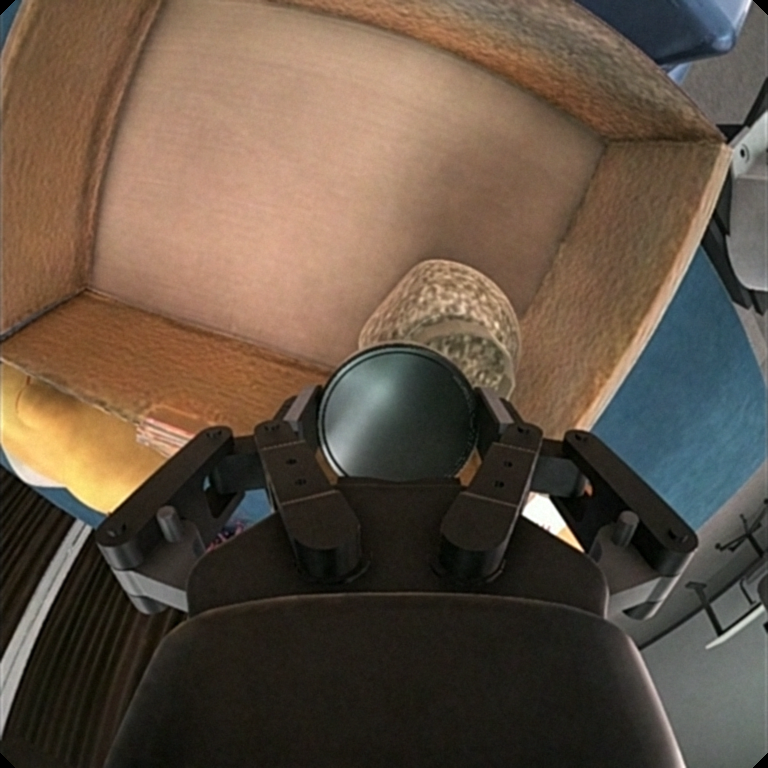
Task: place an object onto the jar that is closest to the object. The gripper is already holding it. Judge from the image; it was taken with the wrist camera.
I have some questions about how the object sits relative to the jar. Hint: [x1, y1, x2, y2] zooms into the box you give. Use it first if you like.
[190, 190, 650, 650]
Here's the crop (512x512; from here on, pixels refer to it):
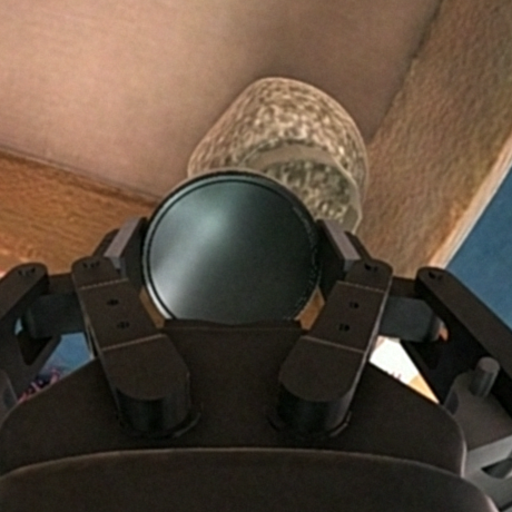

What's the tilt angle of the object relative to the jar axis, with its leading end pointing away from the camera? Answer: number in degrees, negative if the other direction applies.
18.1

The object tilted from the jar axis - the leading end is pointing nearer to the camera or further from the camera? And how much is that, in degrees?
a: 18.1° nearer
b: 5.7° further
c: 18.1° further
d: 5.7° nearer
c

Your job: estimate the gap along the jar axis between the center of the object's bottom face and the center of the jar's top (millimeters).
18.3

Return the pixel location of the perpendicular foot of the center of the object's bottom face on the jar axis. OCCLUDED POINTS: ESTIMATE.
(306, 243)

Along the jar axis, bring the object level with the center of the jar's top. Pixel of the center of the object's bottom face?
(228, 226)

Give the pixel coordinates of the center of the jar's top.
(297, 219)

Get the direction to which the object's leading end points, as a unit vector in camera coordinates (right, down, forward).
[0.02, -0.21, 0.98]

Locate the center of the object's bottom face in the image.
(230, 251)

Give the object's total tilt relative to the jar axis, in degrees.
18.3
